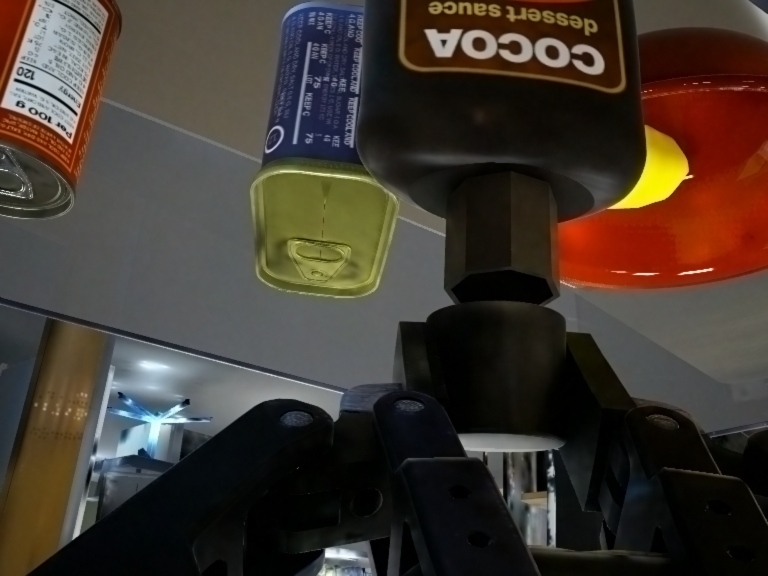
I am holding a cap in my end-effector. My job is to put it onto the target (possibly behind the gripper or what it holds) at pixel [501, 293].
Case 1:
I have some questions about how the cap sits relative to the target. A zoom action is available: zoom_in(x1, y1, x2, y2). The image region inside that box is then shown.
zoom_in(330, 170, 650, 490)
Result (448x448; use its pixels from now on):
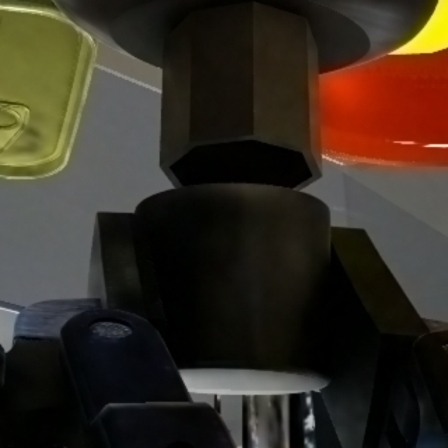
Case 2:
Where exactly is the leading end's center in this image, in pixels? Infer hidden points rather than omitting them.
(230, 211)
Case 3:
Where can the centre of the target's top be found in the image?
(240, 172)
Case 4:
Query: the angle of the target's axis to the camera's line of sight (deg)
65°
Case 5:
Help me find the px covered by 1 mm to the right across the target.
6.5
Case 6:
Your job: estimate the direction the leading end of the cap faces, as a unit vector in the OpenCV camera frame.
[0.05, -0.95, 0.32]
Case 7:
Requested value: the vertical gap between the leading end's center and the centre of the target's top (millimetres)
5.6 mm
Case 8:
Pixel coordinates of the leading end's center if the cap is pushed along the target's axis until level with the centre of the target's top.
(230, 179)
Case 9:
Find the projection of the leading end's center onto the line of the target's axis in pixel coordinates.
(240, 205)
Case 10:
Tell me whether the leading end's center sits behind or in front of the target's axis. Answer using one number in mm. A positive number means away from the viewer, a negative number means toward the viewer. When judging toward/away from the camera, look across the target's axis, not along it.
+2.7
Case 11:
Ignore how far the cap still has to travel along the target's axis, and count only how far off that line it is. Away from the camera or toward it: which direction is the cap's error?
Away from the camera.
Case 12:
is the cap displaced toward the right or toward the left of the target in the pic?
toward the left
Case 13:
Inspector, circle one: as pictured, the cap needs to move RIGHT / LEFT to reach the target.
Right
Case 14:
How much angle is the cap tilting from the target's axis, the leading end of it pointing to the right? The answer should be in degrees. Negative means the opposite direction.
0
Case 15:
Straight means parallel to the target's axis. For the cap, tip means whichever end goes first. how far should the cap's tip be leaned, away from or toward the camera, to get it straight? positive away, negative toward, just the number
+6°
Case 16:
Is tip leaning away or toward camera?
toward
